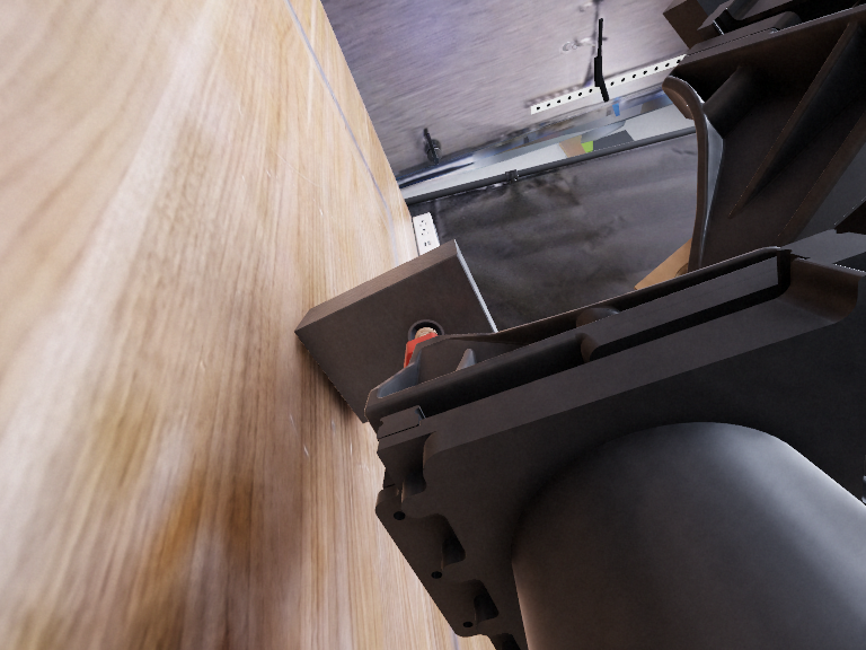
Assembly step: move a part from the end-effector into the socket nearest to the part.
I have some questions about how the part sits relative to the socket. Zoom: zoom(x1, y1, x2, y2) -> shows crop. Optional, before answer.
zoom(350, 280, 470, 400)
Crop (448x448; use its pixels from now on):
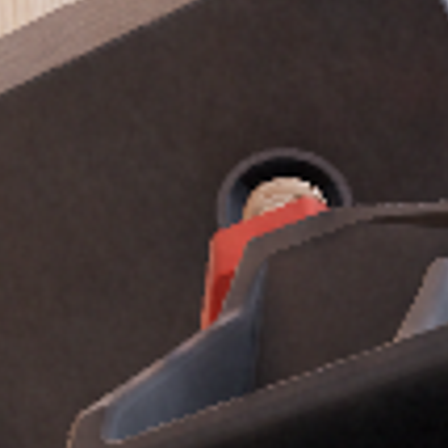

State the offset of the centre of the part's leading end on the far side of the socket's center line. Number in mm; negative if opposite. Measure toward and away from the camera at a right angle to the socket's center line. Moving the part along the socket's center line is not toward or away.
-3.2

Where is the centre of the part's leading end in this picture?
x=284, y=214

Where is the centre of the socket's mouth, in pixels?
x=284, y=210

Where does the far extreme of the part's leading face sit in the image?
x=283, y=251

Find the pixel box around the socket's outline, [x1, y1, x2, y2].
[225, 157, 343, 262]

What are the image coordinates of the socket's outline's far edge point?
x=283, y=262

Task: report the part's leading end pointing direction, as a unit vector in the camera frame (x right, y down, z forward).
[-0.08, -0.40, 0.91]

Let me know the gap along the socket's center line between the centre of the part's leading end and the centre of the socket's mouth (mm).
6.9

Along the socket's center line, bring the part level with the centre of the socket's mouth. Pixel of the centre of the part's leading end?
x=285, y=191

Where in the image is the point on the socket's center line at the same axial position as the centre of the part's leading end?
x=284, y=233
